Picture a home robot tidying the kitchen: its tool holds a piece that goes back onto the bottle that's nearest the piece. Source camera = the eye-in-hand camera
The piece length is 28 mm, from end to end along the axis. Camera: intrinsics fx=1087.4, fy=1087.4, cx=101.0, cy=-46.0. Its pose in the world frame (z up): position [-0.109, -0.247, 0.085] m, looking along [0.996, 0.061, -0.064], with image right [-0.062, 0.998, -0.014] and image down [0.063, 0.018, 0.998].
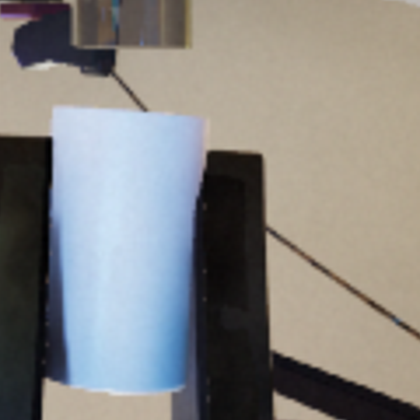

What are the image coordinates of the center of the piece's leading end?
(131, 112)
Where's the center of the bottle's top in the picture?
(132, 47)
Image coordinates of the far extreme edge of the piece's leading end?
(131, 114)
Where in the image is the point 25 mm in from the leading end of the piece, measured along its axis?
(114, 351)
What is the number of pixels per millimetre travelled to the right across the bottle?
9.1
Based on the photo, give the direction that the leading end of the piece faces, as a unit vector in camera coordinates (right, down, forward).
[0.08, -0.98, 0.17]
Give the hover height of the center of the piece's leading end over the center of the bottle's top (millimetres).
7 mm
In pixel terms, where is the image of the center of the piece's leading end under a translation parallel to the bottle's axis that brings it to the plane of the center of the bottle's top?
(132, 47)
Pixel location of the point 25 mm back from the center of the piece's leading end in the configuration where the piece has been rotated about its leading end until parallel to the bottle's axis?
(128, 346)
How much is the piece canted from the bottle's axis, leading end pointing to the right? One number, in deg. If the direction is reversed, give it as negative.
3.4
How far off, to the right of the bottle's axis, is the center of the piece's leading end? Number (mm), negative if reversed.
0
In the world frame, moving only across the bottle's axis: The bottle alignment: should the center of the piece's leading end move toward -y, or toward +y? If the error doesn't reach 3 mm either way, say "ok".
ok
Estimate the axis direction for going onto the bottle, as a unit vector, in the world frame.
[0.00, 0.00, -1.00]
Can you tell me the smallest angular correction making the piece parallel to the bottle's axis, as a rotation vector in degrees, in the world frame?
[-4, 6, 0]
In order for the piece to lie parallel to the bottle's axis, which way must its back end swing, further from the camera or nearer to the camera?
further
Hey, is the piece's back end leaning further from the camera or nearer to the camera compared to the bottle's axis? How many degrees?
nearer, 6.1°
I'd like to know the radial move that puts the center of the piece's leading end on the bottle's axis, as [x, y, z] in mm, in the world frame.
[0.5, 0.1, 0.0]
